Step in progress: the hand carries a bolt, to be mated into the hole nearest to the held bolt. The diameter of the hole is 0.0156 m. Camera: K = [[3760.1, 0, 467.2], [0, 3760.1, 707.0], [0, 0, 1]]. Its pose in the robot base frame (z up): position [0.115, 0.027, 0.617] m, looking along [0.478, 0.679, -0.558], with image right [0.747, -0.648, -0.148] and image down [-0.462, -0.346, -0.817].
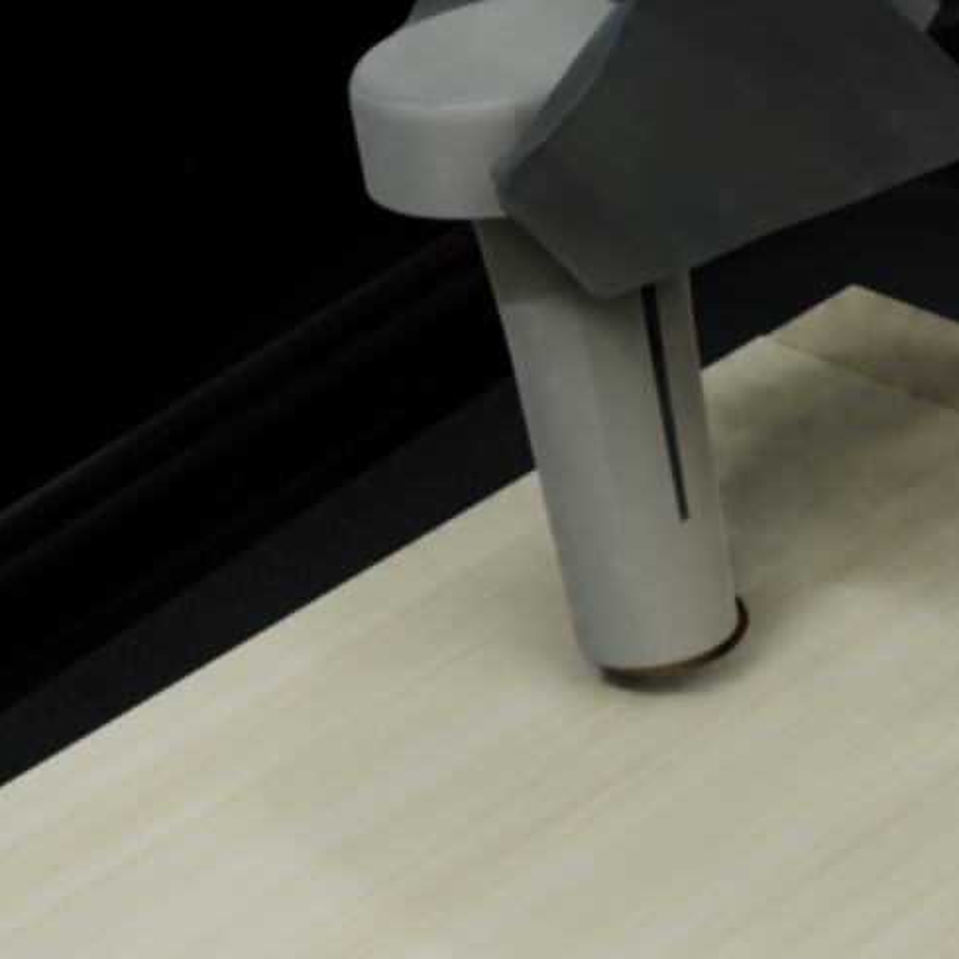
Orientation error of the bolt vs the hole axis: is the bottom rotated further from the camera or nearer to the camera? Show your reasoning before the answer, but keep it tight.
Bottom at x=658, y=635
50 mm back along its center line: x=555, y=91
If it were straight, that would be at x=583, y=123
The difference has a component of 44.0 px further from the camera
At about 5.27 px/mm, that's 44.0 / 5.27 = 8.3 mm
Its rear end leans asin(8.3 / 50) = 10° that way, so its bottom points nearer to the camera
So: Nearer
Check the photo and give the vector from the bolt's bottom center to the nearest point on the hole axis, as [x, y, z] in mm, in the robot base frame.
[4.2, 4.4, 0.0]
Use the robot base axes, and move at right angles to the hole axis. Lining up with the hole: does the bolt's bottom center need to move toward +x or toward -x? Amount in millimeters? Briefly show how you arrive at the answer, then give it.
Move to the right ≈ 0.5 mm, along [0.78, -0.63, 0.00]
Move further from the camera ≈ 6.0 mm, along [0.63, 0.78, 0.00]
x: 0.5 × 0.78 + 6.0 × 0.63 = 4.2 mm
So: +x, 4.2 mm
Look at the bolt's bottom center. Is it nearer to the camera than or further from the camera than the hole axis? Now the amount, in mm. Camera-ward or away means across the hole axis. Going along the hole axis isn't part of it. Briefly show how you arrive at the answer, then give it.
Bottom at x=658, y=635, hole at x=662, y=626
Gap along the axis ≈ 3.1 mm
Pushed straight in, it lands at x=662, y=664
Its miss has a component of 37.3 px nearer to the camera
Scale that way ≈ 6.17 px/mm
Offset = 37.3 / 6.17 = 6.0 mm
So: Nearer, 6.0 mm
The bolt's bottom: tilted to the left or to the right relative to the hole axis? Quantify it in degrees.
Right, 2°
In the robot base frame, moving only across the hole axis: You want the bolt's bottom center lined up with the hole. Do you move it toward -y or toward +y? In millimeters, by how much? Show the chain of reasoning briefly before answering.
Move to the right ≈ 0.5 mm, along [0.78, -0.63, 0.00]
Move further from the camera ≈ 6.0 mm, along [0.63, 0.78, 0.00]
y: 0.5 × -0.63 + 6.0 × 0.78 = 4.4 mm
So: +y, 4.4 mm
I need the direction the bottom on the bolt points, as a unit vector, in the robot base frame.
[-0.08, -0.15, -0.99]
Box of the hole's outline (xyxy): [577, 579, 748, 675]
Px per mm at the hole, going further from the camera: 6.1
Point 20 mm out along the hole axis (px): x=634, y=436
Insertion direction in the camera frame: [0.15, 0.82, 0.56]
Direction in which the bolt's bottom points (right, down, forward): [0.19, 0.89, 0.41]
